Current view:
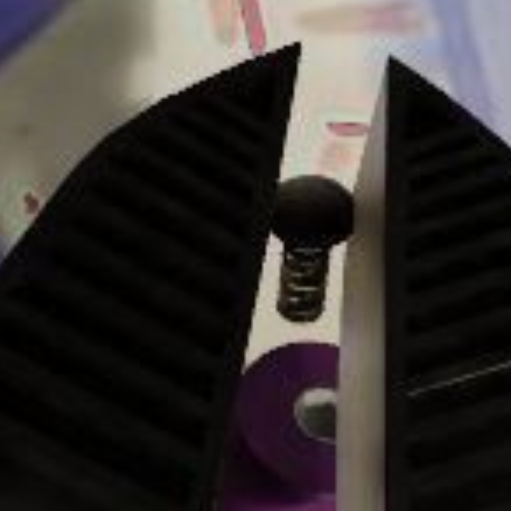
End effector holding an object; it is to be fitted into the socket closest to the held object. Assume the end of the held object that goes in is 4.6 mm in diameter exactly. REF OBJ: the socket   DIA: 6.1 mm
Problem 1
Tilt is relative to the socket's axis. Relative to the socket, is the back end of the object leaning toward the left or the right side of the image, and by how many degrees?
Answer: Toward the left side, 11 degrees
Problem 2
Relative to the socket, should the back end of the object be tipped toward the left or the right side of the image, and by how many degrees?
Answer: Toward the right side, 11 degrees
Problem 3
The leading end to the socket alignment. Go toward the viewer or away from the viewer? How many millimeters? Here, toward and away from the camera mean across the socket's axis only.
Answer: 4.7 mm away
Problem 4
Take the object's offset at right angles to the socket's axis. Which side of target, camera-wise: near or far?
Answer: Near.
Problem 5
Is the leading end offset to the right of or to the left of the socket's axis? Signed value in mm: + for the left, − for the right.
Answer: +6.1
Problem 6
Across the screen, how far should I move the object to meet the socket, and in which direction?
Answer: 6.1 mm to the right
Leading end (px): [298, 320]
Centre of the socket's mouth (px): [326, 414]
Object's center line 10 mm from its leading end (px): [307, 244]
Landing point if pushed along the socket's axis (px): [255, 424]
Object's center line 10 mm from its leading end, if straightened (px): [328, 249]
